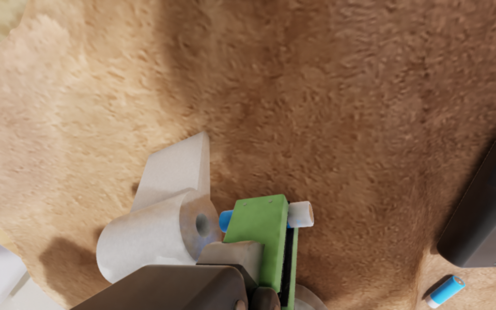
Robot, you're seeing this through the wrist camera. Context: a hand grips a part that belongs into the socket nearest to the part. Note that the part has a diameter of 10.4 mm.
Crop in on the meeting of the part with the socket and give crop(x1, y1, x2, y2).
crop(160, 170, 260, 270)
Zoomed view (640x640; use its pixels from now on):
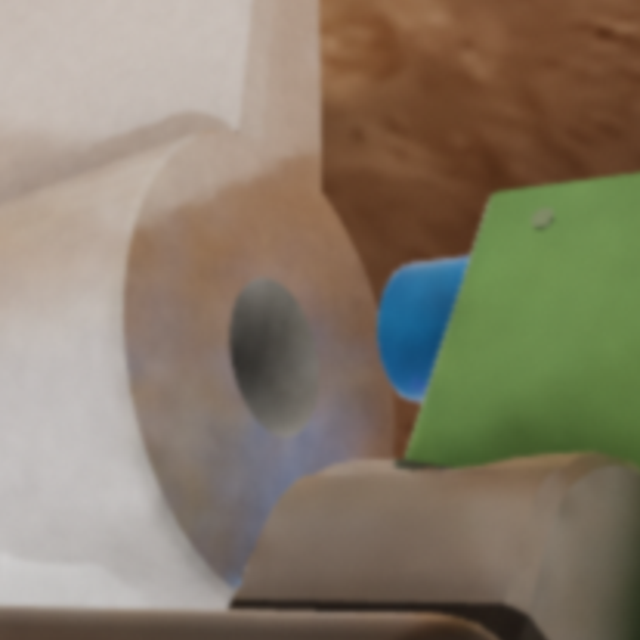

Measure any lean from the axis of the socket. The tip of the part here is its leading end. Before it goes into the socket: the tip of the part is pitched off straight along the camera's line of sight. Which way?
Away from the lens

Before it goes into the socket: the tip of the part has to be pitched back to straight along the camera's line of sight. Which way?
Toward the lens

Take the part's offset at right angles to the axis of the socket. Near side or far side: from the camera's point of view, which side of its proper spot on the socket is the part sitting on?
Far side
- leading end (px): (398,333)
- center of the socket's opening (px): (276,355)
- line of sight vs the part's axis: 57°
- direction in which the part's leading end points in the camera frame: [-0.89, 0.21, 0.40]
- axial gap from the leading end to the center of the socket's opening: 3.7 mm
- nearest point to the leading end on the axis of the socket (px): (319,342)
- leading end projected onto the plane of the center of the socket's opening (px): (359,345)
